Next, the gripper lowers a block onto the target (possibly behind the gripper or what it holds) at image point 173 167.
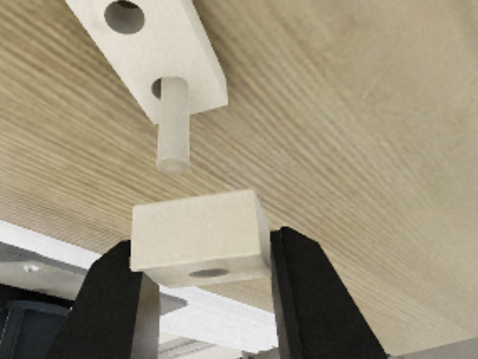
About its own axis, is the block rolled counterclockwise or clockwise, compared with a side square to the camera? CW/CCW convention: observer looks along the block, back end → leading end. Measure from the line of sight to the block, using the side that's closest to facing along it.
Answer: Counterclockwise
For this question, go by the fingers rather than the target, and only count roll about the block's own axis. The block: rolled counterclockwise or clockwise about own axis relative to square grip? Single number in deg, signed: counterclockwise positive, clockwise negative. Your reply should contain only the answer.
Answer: 9
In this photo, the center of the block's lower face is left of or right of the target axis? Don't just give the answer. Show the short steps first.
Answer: Leading end at (206, 214), target at (173, 167)
Gap along the axis ≈ 13.4 mm
Pushed straight on, it lands at (204, 173)
Its miss has a component of 31.0 px right
Scale that way ≈ 3.52 px/mm
Offset = 31.0 / 3.52 = 8.8 mm
So: Right
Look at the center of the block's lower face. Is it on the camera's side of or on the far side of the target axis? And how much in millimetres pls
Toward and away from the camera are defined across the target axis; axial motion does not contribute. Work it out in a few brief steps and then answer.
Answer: Leading end at (206, 214), target at (173, 167)
Gap along the axis ≈ 13.4 mm
Pushed straight on, it lands at (204, 173)
Its miss has a component of 6.8 px away from the camera
Scale that way ≈ 2.08 px/mm
Offset = 6.8 / 2.08 = 3.3 mm
So: Far side, 3.3 mm
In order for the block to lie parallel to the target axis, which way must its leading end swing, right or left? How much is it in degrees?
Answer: Right, 1°
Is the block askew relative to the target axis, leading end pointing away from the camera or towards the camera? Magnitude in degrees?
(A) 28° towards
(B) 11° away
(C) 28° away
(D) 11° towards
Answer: D
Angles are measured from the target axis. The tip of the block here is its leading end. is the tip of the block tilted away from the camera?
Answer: no
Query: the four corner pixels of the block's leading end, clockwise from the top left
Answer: (130, 204), (254, 186), (267, 222), (168, 236)
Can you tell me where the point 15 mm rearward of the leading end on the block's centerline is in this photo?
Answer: (209, 273)
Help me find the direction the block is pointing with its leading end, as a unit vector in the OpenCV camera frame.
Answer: [-0.08, -0.85, 0.53]
